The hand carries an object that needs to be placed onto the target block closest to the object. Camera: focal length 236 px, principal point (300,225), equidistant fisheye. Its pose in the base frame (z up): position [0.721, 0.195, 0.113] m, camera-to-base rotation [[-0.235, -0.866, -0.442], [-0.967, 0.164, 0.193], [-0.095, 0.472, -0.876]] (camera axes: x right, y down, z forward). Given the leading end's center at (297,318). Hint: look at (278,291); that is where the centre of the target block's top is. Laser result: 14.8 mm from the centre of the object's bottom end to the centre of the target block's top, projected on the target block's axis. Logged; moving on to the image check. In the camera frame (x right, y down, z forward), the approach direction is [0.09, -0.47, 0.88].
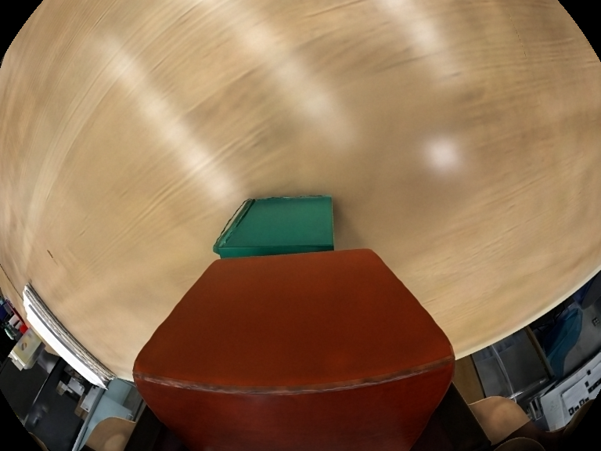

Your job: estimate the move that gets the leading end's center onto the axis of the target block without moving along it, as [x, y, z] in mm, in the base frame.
[0.4, 9.7, 0.0]
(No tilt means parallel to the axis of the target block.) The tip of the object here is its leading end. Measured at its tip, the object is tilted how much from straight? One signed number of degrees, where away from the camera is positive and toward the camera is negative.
+16°
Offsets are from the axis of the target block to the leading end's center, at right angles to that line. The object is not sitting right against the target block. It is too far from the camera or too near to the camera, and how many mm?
Too near to the camera, by 3.4 mm.
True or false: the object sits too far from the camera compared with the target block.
False
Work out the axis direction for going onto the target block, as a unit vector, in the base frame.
[0.00, 0.00, -1.00]
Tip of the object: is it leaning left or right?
Left.
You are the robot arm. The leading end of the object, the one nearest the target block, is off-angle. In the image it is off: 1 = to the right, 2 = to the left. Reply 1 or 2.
2
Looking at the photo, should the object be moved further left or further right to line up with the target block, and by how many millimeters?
Further left, 9.1 mm
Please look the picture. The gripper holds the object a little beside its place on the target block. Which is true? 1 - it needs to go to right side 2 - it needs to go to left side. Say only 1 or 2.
2
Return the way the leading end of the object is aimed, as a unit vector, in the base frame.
[-0.22, 0.17, -0.96]
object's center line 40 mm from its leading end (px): (300,417)
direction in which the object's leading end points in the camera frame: [-0.02, -0.24, 0.97]
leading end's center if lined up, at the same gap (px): (271,319)
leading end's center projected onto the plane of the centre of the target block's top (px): (301,290)
